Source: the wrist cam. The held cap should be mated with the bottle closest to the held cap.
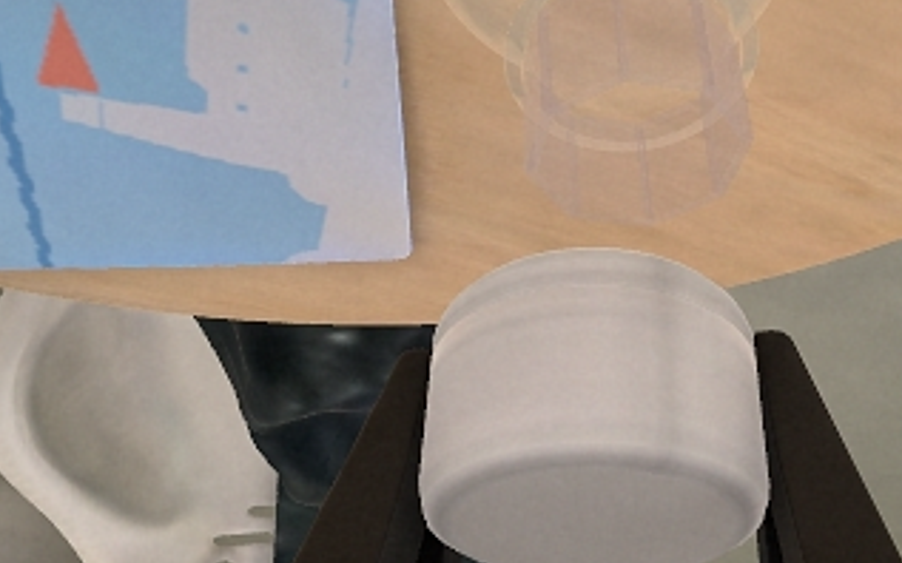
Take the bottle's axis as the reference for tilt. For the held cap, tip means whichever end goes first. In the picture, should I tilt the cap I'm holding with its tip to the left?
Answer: Yes
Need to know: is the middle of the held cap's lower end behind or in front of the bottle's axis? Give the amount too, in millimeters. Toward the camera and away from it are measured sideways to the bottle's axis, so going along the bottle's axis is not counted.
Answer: in front, 2 mm
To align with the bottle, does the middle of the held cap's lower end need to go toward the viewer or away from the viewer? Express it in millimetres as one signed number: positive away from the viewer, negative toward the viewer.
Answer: 2
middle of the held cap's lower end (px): (593, 331)
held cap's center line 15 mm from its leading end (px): (593, 463)
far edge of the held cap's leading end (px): (603, 404)
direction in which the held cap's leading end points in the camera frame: [0.00, -0.84, 0.55]
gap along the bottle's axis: 25 mm
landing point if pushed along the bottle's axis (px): (580, 149)
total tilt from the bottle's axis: 3°
